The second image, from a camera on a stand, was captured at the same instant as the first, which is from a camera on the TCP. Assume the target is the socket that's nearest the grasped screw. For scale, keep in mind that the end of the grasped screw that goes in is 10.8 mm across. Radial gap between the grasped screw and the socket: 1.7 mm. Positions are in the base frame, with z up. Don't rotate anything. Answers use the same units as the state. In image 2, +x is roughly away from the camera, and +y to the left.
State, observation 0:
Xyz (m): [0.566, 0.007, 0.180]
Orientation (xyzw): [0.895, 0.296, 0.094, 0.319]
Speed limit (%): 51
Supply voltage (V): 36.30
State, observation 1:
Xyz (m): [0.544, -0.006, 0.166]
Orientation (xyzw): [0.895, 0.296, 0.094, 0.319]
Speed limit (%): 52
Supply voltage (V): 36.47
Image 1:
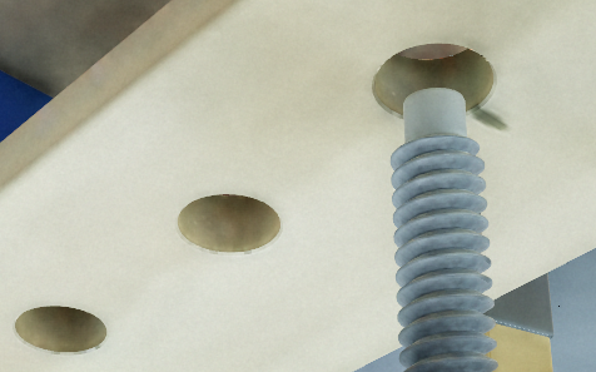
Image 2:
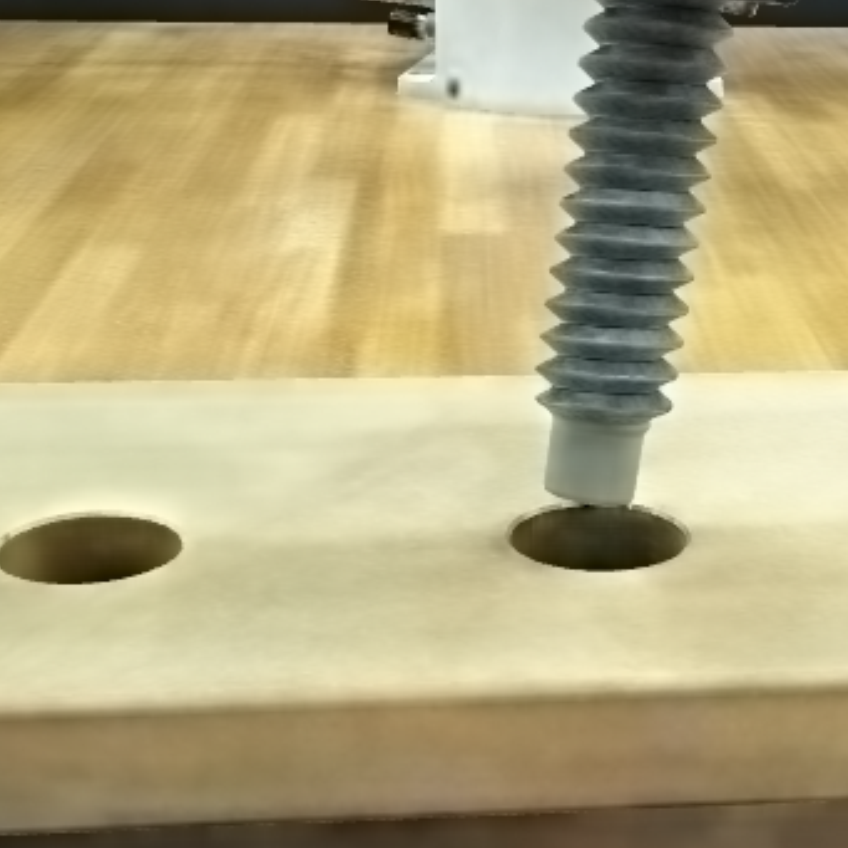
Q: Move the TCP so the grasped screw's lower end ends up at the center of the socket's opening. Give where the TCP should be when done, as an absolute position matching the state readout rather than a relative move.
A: [0.545, -0.007, 0.162]
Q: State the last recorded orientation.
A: [0.895, 0.296, 0.094, 0.319]
